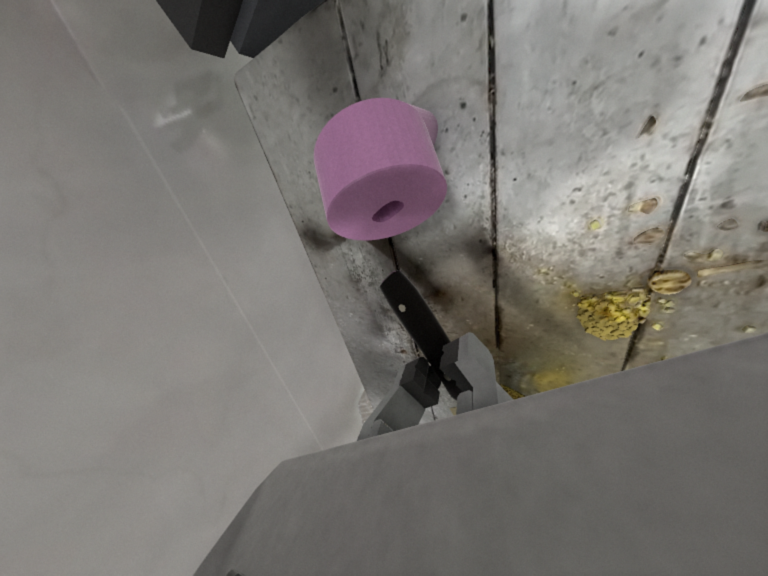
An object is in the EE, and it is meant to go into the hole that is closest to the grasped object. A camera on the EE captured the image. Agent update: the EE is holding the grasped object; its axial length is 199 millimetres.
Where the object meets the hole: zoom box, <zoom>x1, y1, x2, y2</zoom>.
<zoom>210, 110, 480, 380</zoom>
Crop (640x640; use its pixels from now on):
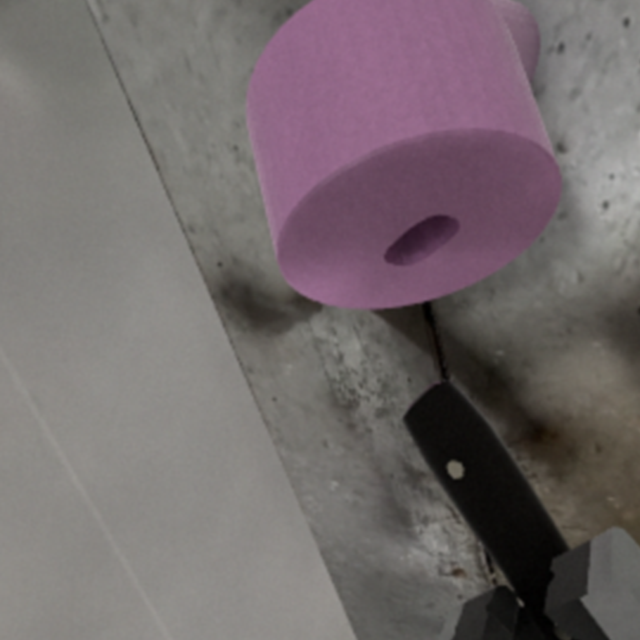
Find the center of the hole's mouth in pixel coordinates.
[421, 242]
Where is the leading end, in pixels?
[423, 393]
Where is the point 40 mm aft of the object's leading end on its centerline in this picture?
[519, 540]
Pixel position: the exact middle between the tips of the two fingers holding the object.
[552, 585]
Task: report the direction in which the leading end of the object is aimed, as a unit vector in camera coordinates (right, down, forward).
[-0.53, -0.83, 0.19]
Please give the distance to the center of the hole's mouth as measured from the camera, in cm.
13.9 cm
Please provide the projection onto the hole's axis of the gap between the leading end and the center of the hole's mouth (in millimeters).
37 mm
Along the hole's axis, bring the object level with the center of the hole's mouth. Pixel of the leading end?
[386, 254]
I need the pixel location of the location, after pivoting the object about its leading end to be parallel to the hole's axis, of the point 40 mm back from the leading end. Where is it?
[469, 563]
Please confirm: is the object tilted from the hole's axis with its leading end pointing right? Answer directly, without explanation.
no
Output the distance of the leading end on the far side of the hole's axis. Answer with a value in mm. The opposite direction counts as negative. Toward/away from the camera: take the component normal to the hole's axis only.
1
